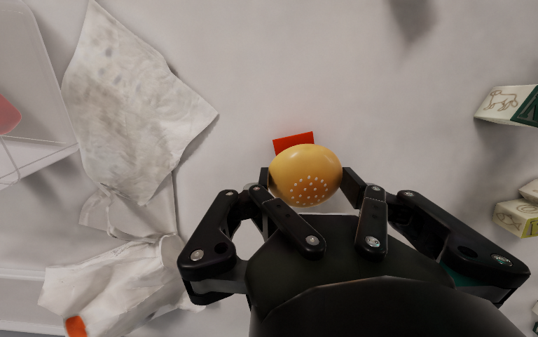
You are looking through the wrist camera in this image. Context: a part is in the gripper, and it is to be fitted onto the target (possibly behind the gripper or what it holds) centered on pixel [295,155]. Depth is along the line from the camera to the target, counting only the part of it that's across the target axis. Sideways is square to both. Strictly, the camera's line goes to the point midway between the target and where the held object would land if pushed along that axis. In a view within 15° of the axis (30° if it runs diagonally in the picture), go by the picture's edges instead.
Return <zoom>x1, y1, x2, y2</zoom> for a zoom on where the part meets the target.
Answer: <zoom>240, 90, 390, 240</zoom>
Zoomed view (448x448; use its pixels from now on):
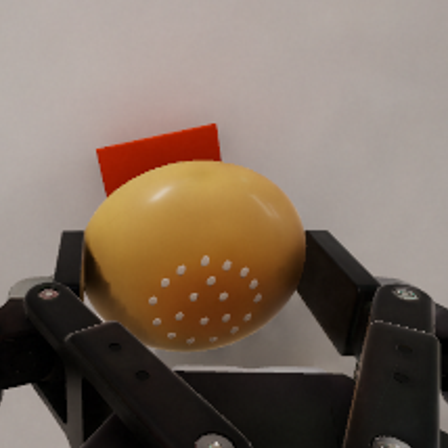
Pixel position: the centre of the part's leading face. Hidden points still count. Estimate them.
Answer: (189, 260)
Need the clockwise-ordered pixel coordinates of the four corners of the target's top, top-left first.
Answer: (94, 148), (218, 121), (233, 239), (119, 260)
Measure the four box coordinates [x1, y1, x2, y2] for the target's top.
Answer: [94, 121, 233, 260]
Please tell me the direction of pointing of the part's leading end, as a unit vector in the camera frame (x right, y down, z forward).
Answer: [0.01, -0.56, 0.83]
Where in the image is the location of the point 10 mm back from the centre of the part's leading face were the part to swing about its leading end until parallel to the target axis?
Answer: (193, 274)
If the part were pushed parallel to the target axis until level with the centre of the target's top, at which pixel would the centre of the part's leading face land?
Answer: (185, 250)
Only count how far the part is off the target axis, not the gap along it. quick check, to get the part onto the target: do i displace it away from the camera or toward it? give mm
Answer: toward the camera, 21.6 mm
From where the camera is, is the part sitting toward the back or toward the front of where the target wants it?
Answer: back
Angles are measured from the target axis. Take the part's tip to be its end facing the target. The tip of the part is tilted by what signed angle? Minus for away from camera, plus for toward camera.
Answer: +11°
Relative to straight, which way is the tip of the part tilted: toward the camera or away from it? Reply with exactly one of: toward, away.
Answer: toward
